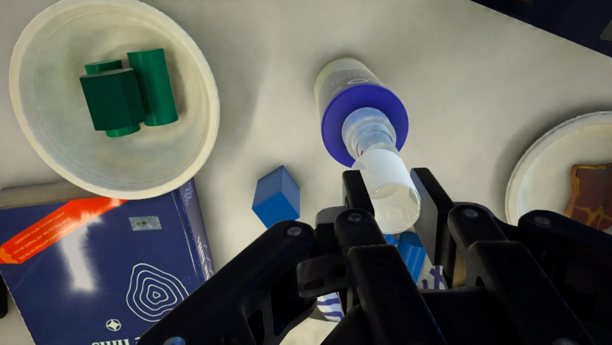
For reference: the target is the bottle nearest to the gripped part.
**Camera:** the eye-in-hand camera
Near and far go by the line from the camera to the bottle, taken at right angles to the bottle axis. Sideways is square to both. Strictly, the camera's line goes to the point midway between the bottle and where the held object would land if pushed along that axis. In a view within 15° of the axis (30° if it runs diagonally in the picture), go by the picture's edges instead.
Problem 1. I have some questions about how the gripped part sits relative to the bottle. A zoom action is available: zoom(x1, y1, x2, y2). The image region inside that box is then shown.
zoom(300, 110, 420, 230)
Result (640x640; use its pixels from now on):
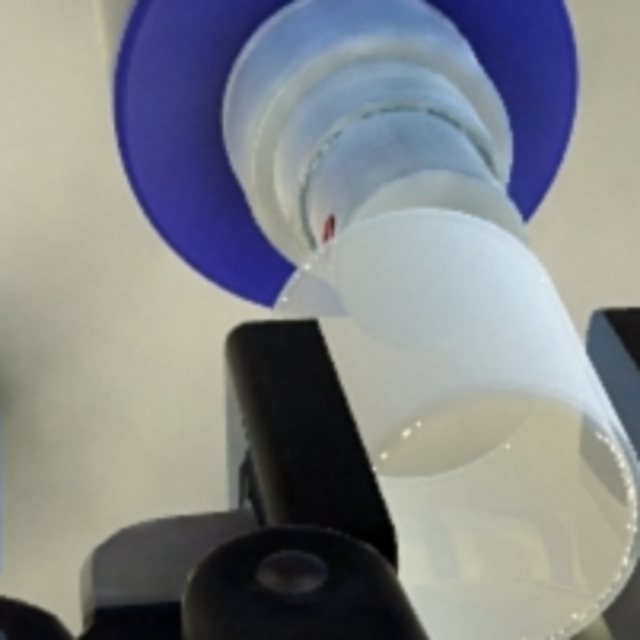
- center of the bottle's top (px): (432,264)
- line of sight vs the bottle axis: 23°
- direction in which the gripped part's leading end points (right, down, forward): [-0.02, -0.39, 0.92]
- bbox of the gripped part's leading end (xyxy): [264, 207, 563, 485]
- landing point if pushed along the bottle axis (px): (383,280)

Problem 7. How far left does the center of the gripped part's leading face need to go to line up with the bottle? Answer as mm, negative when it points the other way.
-4.5

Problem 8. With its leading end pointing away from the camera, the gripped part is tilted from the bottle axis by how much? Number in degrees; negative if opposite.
-1
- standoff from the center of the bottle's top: 16.1 mm
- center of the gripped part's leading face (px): (414,350)
